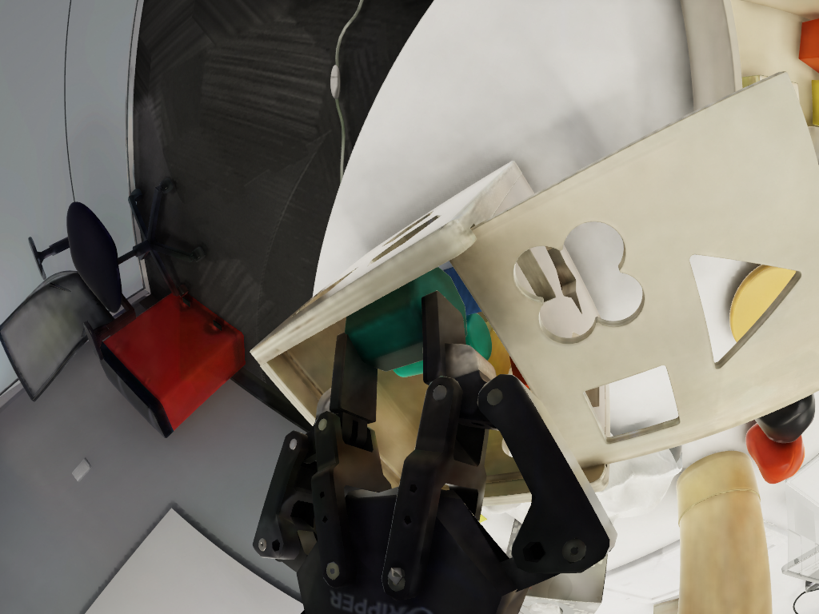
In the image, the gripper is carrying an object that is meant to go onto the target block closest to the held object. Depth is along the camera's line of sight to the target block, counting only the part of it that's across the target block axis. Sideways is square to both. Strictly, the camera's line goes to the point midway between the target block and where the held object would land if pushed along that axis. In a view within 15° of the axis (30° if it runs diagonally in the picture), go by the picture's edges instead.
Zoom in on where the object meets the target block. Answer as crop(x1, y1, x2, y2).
crop(340, 170, 540, 370)
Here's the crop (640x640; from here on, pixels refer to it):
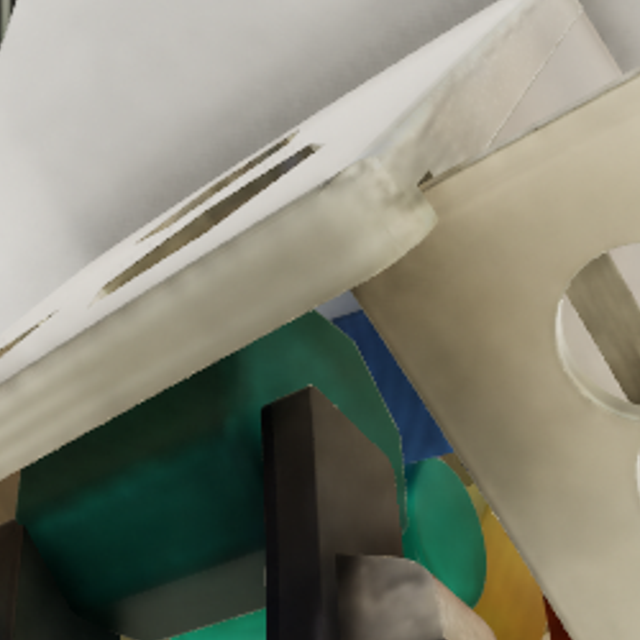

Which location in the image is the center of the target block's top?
(349, 400)

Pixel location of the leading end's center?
(272, 432)

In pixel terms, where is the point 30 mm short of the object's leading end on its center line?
(172, 505)

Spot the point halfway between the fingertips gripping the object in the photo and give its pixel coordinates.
(184, 484)

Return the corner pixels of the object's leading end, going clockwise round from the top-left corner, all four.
(150, 422), (350, 328), (408, 444), (203, 524)

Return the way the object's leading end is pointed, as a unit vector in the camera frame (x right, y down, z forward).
[0.48, -0.32, 0.82]

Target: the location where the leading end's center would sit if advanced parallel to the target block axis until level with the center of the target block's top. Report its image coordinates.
(320, 365)

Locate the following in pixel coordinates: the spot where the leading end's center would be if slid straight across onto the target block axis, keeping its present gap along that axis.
(304, 470)

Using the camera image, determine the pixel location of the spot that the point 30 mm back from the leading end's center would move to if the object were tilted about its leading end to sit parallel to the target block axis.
(192, 542)

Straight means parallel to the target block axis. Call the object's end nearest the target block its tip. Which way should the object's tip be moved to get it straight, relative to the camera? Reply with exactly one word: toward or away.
toward

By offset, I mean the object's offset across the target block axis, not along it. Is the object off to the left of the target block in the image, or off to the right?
It's off to the left.

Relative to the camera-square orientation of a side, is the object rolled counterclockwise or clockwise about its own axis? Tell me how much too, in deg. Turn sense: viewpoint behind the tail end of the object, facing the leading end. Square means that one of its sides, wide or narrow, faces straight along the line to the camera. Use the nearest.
clockwise, 11°

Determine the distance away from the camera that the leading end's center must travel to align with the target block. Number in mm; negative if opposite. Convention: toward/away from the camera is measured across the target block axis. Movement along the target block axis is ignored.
2.5

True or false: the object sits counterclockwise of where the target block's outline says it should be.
True.

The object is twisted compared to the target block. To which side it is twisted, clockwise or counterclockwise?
Counterclockwise

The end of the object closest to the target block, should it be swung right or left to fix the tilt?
It should be swung left.

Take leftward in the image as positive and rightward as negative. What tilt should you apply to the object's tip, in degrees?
10°
